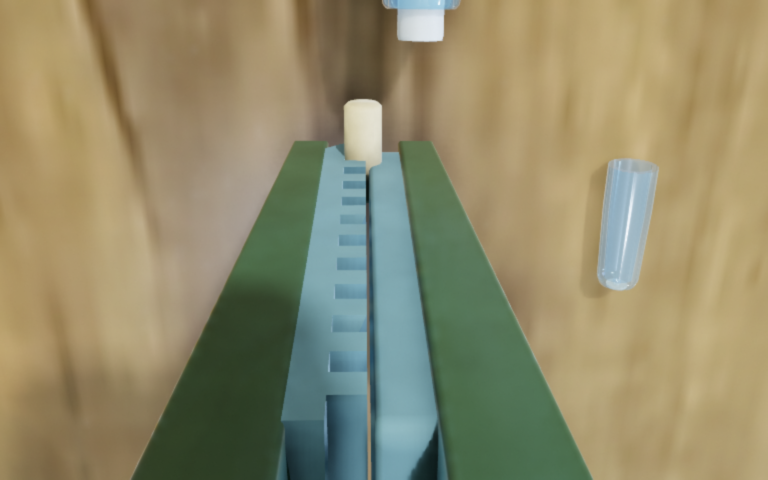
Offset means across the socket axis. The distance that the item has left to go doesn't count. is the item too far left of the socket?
yes
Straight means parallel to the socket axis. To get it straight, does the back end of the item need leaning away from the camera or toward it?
Toward the camera
